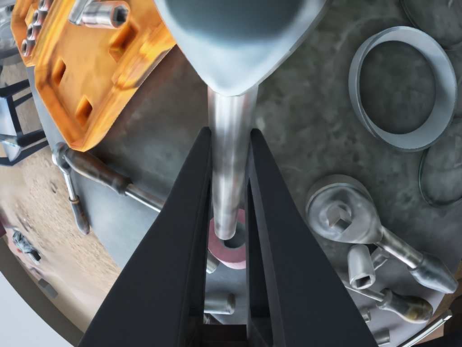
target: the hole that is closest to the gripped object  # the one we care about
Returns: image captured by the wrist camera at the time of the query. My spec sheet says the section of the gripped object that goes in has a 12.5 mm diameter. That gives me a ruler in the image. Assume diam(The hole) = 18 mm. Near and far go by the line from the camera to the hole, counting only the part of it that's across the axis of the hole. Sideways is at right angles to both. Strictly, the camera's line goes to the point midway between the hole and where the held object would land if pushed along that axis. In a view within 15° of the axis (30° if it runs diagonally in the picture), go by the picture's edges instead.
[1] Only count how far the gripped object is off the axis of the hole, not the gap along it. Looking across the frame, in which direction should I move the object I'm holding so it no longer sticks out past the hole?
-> To the right.
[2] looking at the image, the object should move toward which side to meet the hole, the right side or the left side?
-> the right side
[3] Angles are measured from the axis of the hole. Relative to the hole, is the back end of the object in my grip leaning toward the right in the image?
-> Yes
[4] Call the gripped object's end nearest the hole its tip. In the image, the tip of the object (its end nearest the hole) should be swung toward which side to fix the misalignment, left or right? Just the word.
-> right
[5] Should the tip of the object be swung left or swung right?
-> It should be swung right.
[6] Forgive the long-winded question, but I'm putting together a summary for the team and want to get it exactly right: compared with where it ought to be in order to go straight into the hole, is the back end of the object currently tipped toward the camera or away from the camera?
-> Away
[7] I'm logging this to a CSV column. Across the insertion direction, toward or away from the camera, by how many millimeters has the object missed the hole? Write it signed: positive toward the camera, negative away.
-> -2
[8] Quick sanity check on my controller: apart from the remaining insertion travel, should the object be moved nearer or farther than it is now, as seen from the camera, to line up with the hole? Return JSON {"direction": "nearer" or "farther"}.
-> {"direction": "nearer"}
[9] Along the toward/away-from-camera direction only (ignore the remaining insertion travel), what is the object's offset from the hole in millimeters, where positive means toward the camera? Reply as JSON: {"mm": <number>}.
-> {"mm": -2}
